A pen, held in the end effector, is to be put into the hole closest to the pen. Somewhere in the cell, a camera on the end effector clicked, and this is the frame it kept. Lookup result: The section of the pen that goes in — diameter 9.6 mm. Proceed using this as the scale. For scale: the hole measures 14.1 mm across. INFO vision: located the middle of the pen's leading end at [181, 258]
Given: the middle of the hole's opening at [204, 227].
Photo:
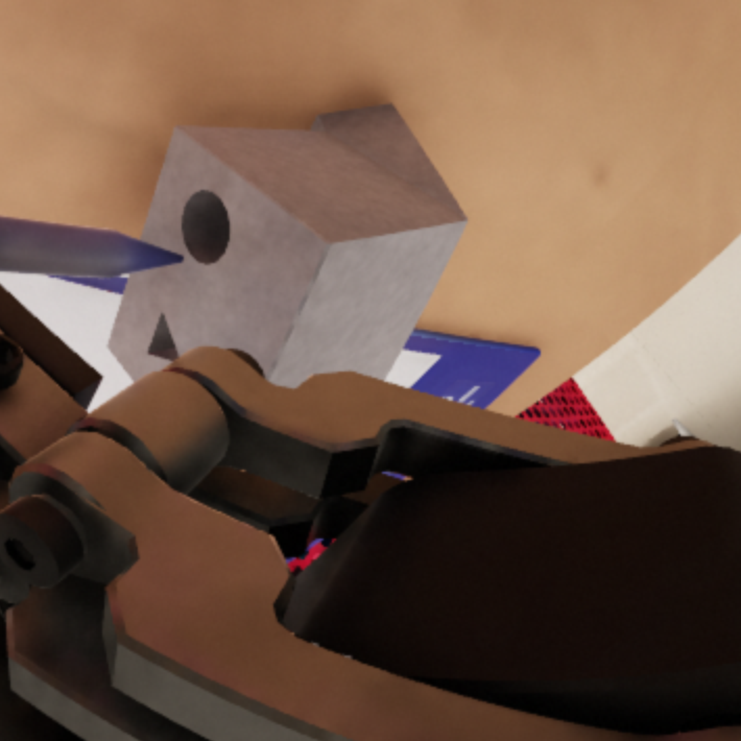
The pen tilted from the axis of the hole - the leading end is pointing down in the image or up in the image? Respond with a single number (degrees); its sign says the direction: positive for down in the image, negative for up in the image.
+9
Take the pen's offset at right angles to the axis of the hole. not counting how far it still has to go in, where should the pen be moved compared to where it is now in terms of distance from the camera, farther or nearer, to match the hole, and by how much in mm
nearer, 6.8 mm
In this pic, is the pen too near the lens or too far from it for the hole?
Too far
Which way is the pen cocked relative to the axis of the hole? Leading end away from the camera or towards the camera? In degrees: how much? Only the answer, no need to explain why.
4° towards
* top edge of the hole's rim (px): [201, 190]
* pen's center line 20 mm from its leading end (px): [90, 251]
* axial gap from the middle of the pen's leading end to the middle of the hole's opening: 1.1 mm
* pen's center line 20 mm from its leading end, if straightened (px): [94, 268]
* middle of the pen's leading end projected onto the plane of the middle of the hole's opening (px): [185, 258]
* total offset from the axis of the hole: 8.9 mm
